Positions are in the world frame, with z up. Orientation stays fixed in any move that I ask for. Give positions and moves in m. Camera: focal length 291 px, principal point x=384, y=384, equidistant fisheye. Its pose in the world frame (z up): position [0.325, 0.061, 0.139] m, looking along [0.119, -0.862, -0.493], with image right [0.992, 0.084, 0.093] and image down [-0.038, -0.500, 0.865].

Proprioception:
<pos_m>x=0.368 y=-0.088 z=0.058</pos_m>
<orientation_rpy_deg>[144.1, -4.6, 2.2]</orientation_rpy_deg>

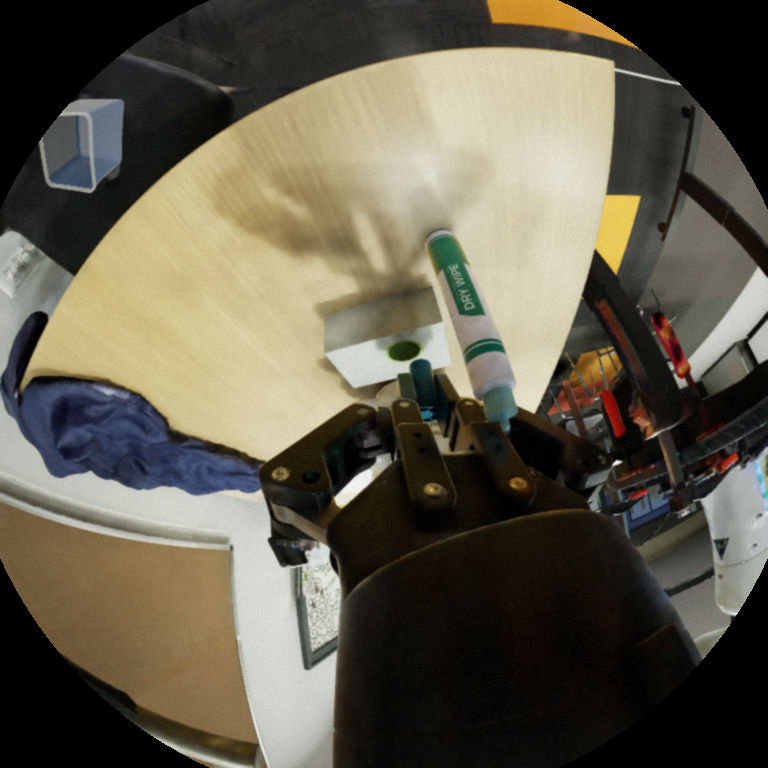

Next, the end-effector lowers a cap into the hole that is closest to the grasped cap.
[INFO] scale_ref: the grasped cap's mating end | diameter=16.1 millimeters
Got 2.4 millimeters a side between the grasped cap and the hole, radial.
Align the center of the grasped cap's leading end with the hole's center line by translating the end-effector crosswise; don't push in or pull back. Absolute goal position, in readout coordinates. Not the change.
x=0.359 y=-0.088 z=0.058
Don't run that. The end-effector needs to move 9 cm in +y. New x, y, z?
x=0.368 y=0.002 z=0.058
